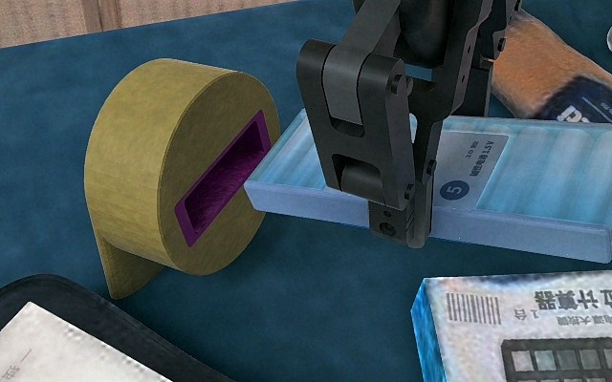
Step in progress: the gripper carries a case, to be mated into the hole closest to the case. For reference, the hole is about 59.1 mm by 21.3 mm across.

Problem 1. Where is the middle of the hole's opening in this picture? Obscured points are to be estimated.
(226, 175)
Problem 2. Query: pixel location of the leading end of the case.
(278, 157)
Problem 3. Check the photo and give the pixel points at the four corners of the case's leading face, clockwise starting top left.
(301, 106), (311, 132), (253, 210), (240, 184)
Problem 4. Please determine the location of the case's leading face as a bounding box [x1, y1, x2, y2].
[240, 106, 311, 210]
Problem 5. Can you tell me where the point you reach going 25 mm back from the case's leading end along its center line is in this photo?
(325, 161)
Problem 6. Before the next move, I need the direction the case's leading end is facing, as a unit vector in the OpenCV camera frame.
[-0.82, -0.10, 0.56]
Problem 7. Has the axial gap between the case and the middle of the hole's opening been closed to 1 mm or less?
no
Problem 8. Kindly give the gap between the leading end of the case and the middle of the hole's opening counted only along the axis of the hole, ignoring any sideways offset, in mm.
22.3 mm
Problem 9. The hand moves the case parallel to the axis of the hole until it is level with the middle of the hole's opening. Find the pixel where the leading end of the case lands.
(237, 146)
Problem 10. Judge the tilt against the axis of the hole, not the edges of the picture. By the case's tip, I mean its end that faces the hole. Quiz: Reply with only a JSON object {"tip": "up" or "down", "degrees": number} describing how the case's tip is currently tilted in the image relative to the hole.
{"tip": "down", "degrees": 6.9}
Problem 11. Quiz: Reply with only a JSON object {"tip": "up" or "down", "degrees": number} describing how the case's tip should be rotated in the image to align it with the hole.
{"tip": "up", "degrees": 6.9}
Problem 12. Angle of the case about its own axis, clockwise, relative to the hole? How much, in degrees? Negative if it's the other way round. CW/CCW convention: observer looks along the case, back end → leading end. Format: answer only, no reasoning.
-1.5
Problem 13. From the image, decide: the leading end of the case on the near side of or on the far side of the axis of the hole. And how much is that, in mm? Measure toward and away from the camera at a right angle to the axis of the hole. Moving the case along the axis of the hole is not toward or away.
far side, 2.2 mm
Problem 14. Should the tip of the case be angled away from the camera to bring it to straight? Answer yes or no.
no
